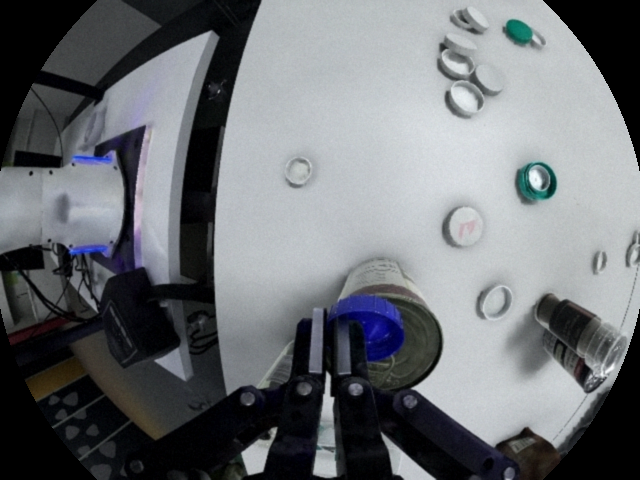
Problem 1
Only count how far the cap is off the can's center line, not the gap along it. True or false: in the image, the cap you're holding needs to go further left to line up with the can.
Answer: False
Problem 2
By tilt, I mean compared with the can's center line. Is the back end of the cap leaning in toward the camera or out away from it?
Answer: away
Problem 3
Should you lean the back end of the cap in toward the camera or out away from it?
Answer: toward
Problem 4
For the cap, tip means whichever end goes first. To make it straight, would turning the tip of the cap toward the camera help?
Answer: No
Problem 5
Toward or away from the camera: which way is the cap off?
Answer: Toward the camera
